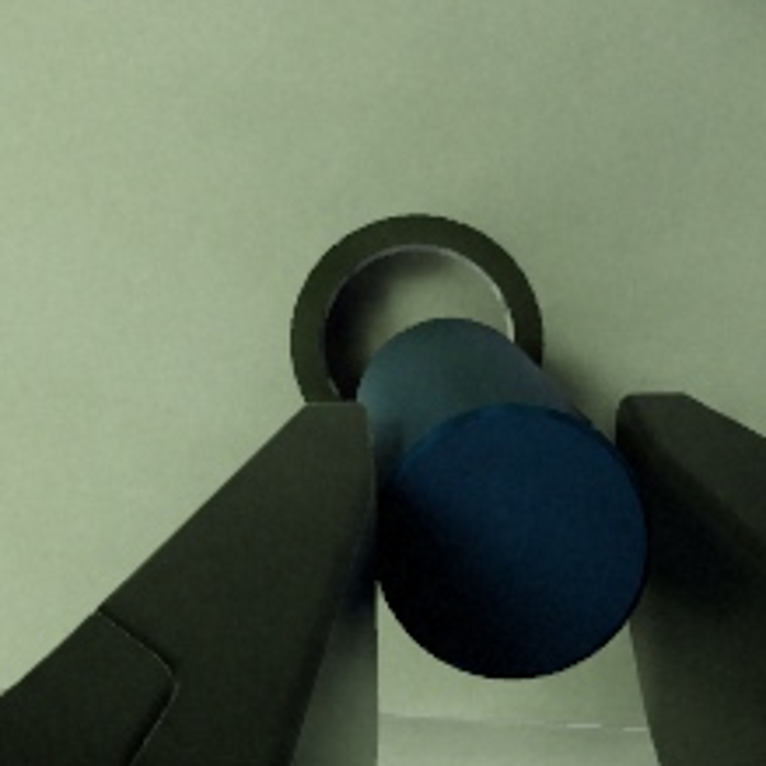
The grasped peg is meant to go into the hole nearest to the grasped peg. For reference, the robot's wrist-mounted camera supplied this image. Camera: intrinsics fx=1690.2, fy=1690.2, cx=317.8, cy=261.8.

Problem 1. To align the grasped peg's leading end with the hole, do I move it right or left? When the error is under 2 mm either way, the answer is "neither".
left

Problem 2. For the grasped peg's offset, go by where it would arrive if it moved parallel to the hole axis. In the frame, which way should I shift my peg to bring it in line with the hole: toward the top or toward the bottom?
top

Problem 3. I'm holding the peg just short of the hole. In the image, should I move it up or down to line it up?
up

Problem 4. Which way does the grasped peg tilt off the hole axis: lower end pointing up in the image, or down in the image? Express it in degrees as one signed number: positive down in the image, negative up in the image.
-8

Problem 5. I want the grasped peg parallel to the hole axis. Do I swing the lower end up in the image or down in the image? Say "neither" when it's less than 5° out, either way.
down

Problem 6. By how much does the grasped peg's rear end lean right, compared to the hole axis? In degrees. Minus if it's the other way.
3
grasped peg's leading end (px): (449, 410)
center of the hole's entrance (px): (416, 340)
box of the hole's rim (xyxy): [319, 243, 514, 439]
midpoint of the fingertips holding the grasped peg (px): (467, 476)
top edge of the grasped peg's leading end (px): (449, 316)
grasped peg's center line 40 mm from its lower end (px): (497, 510)
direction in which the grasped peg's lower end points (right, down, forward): [0.00, -0.07, 1.00]
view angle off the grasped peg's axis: 10°

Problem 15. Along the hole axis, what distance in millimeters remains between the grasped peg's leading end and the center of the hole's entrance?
Unclear when looking along the axis: probably 0 to 12 mm. A look from the side would help.
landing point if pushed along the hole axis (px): (448, 409)
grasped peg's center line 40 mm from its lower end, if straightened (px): (462, 424)
